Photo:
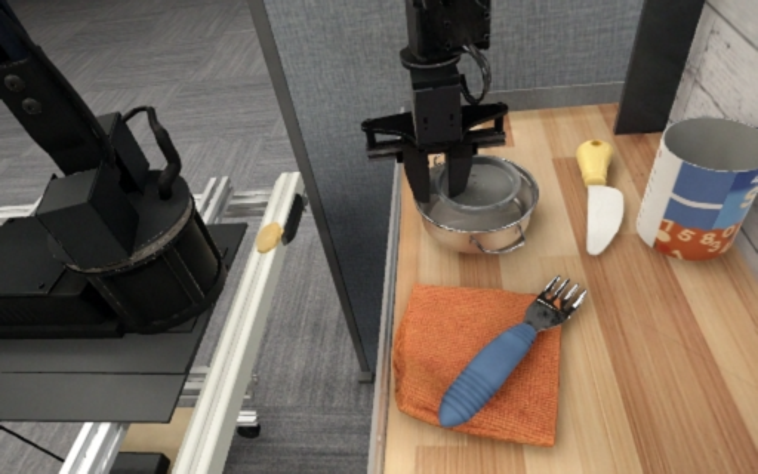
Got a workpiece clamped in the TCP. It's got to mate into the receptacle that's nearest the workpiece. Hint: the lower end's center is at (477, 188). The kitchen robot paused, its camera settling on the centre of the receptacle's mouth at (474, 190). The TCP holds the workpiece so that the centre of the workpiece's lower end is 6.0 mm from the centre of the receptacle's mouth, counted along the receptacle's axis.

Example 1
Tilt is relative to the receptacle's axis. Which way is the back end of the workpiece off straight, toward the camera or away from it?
Toward the camera, by 3°.
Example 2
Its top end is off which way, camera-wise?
Toward the camera.
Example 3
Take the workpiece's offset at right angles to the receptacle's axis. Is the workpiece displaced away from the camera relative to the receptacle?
No
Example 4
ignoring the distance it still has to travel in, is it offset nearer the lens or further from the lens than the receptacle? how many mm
nearer the lens, 5 mm
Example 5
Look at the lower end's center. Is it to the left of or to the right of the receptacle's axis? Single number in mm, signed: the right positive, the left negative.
2
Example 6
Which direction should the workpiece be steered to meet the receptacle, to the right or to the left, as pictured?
It should be steered to the left.
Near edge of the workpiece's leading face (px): (477, 216)
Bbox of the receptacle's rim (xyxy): [416, 155, 535, 230]
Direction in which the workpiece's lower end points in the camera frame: [0.13, 0.67, 0.73]
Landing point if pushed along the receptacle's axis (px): (477, 194)
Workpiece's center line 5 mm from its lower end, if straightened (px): (477, 183)
